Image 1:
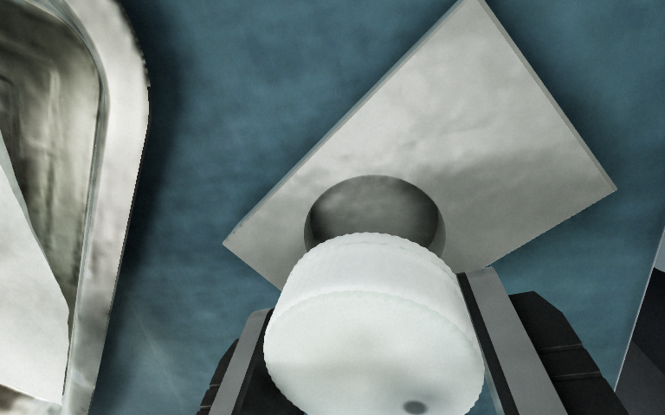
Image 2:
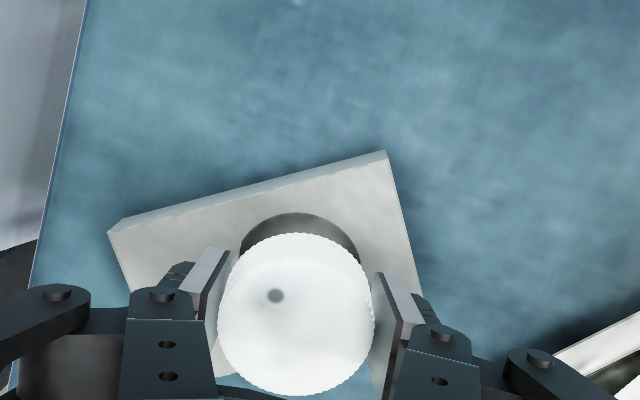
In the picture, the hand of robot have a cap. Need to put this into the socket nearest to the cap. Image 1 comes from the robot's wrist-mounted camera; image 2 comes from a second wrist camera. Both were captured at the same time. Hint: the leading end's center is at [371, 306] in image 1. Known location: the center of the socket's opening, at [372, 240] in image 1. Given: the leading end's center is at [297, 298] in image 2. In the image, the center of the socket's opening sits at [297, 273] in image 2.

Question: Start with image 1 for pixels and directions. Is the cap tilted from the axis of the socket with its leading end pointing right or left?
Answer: Right

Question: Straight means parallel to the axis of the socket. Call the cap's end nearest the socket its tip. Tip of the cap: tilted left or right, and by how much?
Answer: Right by 3°

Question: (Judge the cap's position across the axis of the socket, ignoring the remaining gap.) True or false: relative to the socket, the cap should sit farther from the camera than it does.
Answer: False

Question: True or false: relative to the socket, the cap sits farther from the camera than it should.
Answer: True
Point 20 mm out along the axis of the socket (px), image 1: [373, 286]
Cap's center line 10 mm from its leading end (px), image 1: [369, 341]
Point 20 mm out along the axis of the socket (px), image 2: [292, 301]
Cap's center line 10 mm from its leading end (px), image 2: [296, 316]
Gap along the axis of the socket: 23.3 mm
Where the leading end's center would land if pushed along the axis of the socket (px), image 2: [303, 265]
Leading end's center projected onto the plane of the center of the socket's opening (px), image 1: [371, 249]

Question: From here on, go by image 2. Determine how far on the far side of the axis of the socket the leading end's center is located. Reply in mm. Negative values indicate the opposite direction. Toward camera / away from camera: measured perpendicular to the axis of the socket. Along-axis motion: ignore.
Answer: -3.0

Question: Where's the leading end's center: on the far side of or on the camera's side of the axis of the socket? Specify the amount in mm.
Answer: 3.0 mm to the camera's side
